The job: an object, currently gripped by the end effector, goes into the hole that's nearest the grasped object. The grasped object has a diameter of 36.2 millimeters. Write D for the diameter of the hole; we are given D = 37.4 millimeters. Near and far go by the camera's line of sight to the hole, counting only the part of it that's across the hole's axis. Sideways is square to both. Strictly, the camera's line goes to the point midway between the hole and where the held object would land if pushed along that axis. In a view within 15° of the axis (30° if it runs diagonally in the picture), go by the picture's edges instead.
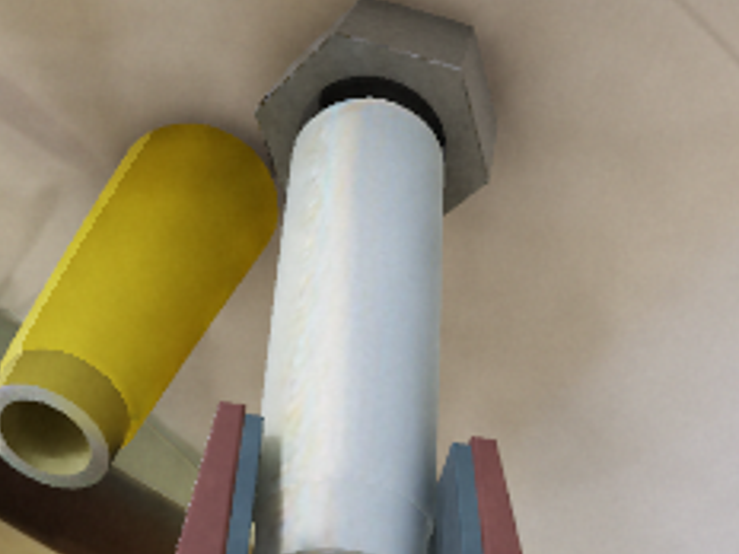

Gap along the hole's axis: 5 mm
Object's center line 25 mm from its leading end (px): (363, 217)

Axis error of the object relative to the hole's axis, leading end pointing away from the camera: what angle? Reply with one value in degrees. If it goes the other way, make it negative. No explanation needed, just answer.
-5

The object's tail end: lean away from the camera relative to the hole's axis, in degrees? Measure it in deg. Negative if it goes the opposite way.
5
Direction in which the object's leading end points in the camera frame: [0.06, -0.82, 0.56]
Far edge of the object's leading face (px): (344, 207)
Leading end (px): (368, 156)
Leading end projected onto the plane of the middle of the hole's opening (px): (371, 148)
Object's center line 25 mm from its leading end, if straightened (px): (347, 202)
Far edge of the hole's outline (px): (345, 204)

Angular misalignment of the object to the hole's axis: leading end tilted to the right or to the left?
Left

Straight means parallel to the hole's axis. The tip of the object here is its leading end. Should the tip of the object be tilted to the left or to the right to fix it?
The tip should be tilted to the right.
